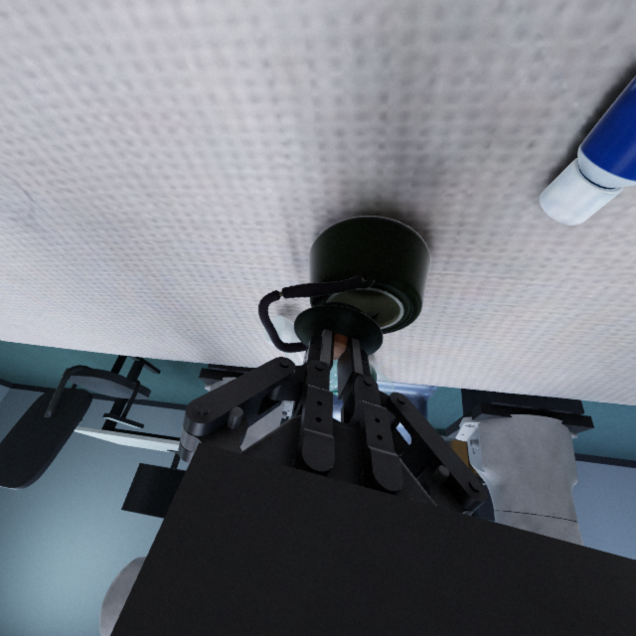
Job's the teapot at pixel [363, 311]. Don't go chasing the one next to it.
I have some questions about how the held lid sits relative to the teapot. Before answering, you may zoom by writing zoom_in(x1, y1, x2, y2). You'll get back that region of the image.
zoom_in(240, 190, 470, 420)
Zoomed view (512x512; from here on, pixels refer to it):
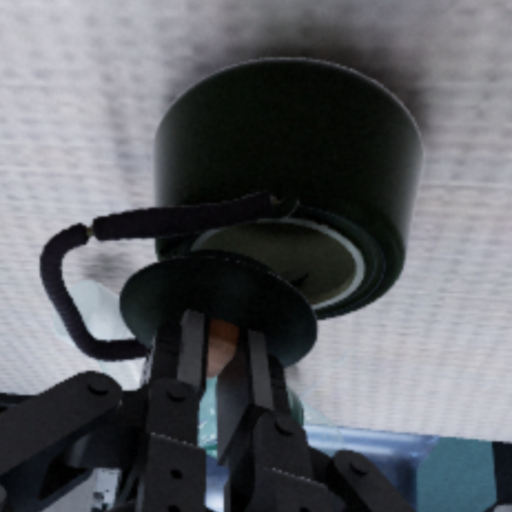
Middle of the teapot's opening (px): (274, 269)
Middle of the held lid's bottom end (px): (222, 290)
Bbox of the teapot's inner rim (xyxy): [197, 221, 357, 308]
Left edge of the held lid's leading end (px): (157, 281)
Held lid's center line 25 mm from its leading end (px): (209, 358)
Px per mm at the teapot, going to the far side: 1.6
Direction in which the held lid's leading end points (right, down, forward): [0.20, -0.80, 0.57]
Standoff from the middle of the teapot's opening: 17.2 mm
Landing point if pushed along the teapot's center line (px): (228, 246)
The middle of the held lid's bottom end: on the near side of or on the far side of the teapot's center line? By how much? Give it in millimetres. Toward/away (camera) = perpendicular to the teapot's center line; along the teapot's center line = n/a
Near side, 11.0 mm
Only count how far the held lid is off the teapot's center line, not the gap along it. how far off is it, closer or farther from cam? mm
closer, 11.0 mm
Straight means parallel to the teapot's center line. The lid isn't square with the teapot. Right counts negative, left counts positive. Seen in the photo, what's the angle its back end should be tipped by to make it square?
-3°
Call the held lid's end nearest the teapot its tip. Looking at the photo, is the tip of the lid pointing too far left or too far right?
It's pointing too far right.
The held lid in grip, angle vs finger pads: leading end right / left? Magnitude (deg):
0°
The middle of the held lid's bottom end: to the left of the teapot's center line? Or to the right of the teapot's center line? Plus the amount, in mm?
Left, 16.1 mm
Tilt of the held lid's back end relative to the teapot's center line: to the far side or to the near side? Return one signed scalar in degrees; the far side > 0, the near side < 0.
-5
